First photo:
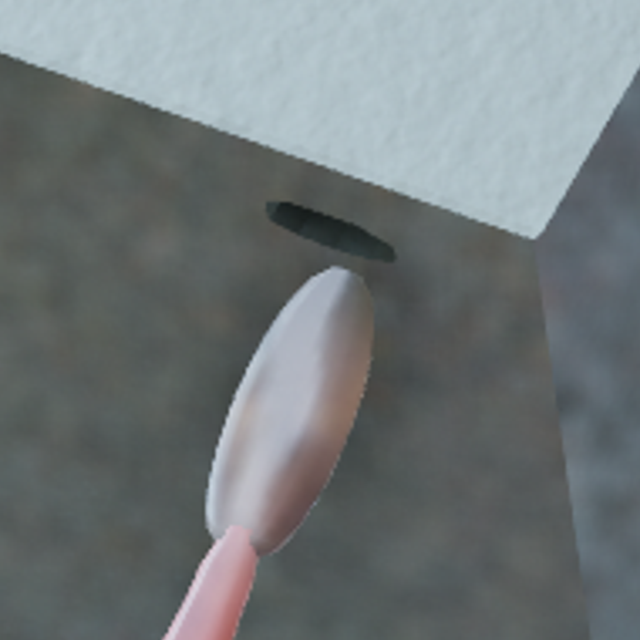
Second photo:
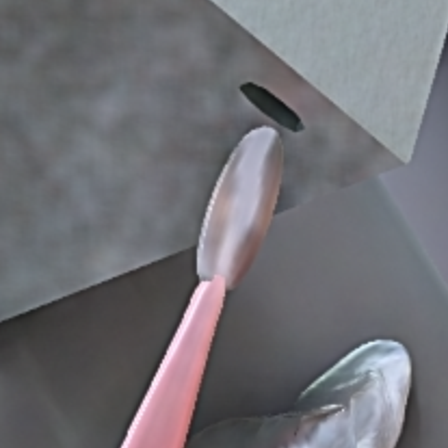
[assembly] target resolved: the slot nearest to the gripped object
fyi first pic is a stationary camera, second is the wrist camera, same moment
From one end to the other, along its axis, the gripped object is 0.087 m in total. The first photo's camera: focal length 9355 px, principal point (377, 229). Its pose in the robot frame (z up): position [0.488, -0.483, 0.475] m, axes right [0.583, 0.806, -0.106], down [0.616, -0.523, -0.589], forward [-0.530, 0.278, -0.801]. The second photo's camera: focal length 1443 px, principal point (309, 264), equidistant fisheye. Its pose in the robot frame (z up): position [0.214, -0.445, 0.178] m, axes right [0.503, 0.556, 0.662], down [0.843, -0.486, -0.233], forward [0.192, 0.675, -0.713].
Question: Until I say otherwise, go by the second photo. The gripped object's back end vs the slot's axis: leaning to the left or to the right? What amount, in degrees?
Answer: 0°

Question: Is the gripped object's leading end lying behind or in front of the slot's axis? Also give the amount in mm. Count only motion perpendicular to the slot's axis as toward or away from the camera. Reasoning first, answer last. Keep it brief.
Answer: The second photo: leading end at (269, 131), slot at (272, 107)
The first photo: leading end at (347, 276), slot at (330, 232)
Let g be the gap along the axis, d the offset away from the second photo's camera, and s the offset to the right in the second photo
s ≈ 0.5 mm
In the second photo it looks 2.2 mm out along the axis: 0.81 g + 0.59 d = 2.2
In the first photo it looks 2.0 mm across the axis (right is positive): 0.8 d + 0.59 s = 2.0
Solving: g = 1.2 mm, d = 2.1 mm
=> behind, 2.1 mm

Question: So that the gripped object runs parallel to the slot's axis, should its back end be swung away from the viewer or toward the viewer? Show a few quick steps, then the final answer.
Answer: Leading end at (269, 131)
20 mm back along its center line: (200, 321)
If it were straight, that would be at (206, 306)
The difference has a component of 19.0 px away from the viewer
At about 5.19 px/mm, that's 19.0 / 5.19 = 3.7 mm
Its back end leans asin(3.7 / 20) = 11° that way, so its leading end points toward the viewer
=> toward

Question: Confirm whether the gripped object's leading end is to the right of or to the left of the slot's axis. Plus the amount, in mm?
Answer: right, 0.5 mm

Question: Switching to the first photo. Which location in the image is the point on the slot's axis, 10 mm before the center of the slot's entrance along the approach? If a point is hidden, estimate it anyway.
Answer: (243, 376)

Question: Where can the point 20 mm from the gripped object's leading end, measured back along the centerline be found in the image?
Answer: (212, 608)

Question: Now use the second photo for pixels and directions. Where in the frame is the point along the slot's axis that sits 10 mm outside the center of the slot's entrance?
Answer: (242, 191)

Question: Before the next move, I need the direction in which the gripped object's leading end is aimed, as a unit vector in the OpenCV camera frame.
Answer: [0.30, -0.89, 0.35]

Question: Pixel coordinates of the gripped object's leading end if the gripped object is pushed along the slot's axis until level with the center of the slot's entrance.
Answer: (273, 121)

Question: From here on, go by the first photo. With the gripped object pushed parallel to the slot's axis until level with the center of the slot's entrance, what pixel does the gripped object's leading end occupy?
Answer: (358, 258)

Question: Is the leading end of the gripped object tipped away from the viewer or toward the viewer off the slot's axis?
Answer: toward
